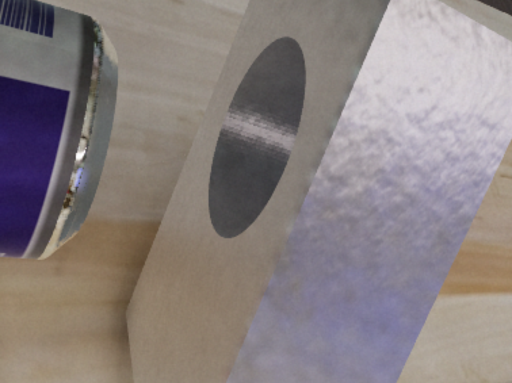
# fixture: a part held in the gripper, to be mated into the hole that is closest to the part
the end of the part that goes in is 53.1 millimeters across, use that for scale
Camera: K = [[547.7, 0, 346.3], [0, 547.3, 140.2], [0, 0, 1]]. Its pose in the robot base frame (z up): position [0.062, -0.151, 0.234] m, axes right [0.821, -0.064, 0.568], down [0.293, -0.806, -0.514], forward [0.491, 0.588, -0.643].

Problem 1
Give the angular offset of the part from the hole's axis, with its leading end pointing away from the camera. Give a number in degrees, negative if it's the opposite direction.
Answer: 4
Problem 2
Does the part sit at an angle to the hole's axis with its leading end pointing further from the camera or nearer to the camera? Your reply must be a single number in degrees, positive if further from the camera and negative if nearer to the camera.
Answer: 4
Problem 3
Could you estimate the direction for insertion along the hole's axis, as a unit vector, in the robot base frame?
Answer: [1.00, 0.00, 0.00]
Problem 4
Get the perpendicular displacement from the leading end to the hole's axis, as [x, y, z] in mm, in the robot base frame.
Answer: [0.0, 10.4, 6.9]
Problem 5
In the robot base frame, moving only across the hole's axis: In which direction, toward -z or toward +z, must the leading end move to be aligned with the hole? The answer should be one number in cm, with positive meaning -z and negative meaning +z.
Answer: -0.7
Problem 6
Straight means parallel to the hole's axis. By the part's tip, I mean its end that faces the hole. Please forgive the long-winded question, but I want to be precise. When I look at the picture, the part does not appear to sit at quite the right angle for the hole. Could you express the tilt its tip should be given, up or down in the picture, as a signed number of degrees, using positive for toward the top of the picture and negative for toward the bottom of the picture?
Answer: -6°
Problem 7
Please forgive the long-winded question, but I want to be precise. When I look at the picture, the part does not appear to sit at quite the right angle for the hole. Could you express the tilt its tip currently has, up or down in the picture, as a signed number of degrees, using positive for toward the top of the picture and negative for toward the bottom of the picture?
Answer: +6°
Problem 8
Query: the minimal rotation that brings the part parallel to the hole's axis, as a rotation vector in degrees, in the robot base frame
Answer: [0, 0, -7]
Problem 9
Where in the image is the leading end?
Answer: (89, 140)
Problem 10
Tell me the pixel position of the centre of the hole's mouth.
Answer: (251, 134)
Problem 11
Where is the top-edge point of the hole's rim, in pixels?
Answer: (282, 37)
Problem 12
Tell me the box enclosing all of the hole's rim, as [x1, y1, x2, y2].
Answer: [208, 37, 305, 237]
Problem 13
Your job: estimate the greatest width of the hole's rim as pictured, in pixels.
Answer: 211 px
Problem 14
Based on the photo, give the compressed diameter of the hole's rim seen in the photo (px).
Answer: 74 px
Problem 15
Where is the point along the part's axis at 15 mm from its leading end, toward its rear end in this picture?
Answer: (11, 126)
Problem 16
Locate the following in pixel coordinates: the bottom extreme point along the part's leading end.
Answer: (65, 241)
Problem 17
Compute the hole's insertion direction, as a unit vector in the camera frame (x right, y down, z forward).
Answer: [0.82, 0.29, 0.49]
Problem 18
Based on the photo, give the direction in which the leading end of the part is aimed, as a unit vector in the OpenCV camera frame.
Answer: [0.80, 0.19, 0.56]
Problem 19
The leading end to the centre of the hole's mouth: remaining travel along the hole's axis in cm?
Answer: 3.6 cm
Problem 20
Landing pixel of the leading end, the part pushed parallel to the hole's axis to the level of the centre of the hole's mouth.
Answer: (237, 181)
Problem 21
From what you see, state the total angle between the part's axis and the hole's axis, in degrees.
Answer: 7°
